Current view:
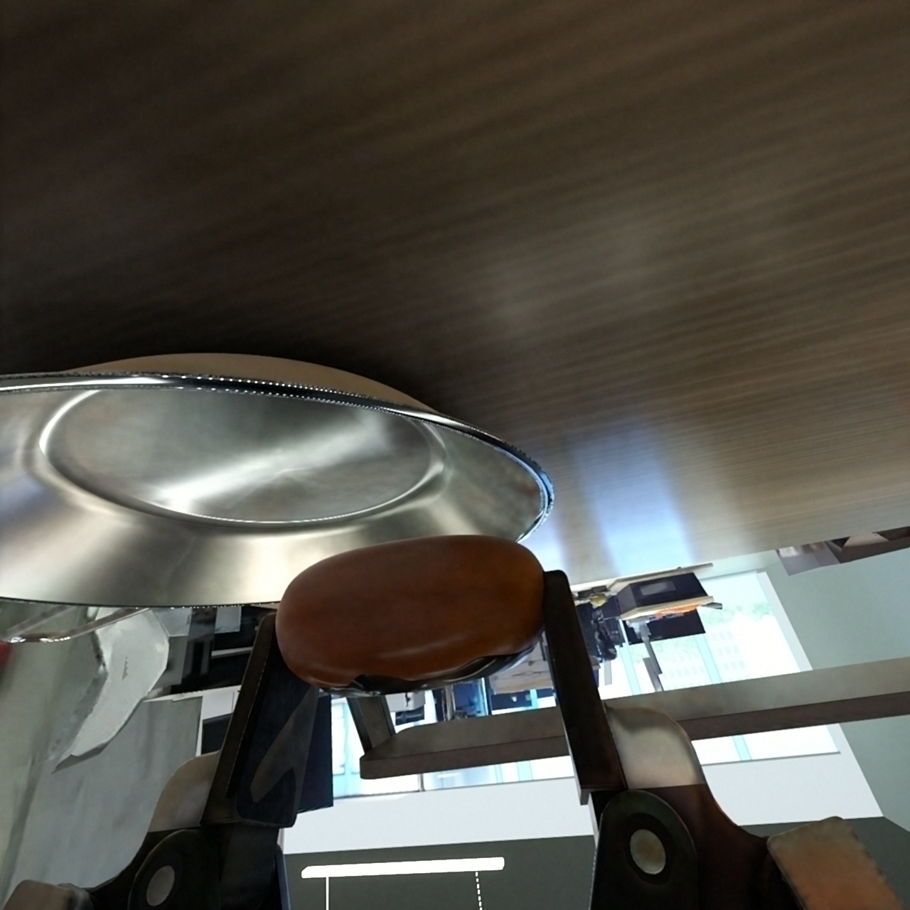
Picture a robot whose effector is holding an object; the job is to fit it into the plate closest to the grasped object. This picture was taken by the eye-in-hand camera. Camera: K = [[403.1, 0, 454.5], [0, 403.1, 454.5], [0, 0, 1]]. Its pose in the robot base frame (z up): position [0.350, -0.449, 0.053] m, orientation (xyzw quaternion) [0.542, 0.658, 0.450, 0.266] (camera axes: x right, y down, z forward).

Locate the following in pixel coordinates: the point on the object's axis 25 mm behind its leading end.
(425, 666)
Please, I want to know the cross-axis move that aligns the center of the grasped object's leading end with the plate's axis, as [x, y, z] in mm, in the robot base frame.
[4.4, -34.1, 0.0]
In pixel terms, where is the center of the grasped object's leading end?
(414, 557)
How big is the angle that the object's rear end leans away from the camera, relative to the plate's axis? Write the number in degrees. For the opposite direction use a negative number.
4
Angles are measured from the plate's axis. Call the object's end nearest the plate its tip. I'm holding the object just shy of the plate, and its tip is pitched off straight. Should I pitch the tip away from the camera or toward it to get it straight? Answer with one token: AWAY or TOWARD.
AWAY
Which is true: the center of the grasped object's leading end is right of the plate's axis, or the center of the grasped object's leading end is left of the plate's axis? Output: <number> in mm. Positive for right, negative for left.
34
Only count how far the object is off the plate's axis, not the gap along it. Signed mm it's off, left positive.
-34 mm
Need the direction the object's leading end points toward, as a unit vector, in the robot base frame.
[-0.07, -0.02, -1.00]
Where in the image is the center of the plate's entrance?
(272, 554)
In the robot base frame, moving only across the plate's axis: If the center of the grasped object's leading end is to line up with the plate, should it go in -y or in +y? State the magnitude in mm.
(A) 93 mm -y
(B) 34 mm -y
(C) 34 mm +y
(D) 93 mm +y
B
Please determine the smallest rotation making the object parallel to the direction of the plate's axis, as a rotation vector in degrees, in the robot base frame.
[1, -4, 0]
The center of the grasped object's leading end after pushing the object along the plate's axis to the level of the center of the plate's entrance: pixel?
(413, 541)
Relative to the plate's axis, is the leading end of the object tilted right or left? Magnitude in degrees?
Left, 1°
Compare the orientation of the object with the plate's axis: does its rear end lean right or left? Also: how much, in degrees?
Right, 1°
